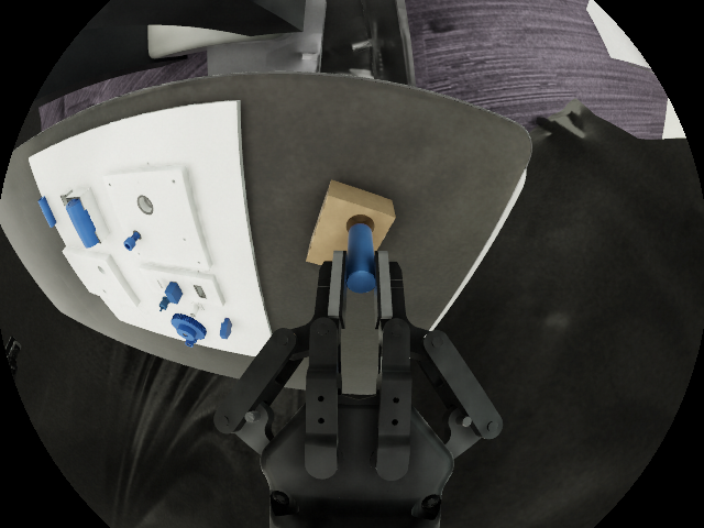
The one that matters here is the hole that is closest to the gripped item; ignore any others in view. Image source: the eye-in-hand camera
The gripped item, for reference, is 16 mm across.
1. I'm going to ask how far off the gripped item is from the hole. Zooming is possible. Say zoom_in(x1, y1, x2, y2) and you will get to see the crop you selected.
zoom_in(270, 180, 410, 320)
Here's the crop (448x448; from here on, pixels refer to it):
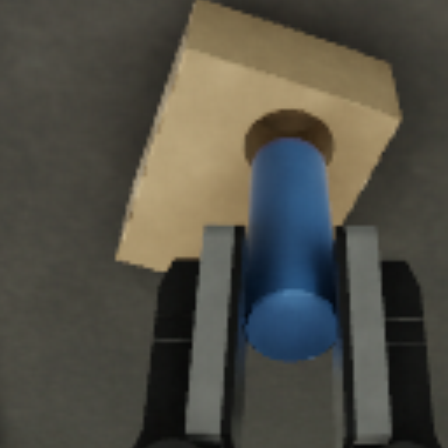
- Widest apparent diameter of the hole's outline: 91 px
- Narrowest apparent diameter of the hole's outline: 74 px
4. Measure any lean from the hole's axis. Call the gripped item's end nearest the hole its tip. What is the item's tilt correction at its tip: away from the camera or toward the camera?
The tip needs 6° toward the camera.
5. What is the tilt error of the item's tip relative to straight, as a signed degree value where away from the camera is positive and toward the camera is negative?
+6°
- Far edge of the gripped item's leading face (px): [288, 200]
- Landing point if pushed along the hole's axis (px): [288, 148]
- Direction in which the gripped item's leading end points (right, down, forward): [0.02, -0.62, 0.78]
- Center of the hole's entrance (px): [288, 147]
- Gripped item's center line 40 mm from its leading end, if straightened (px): [289, 307]
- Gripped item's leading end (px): [288, 168]
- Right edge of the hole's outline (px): [334, 147]
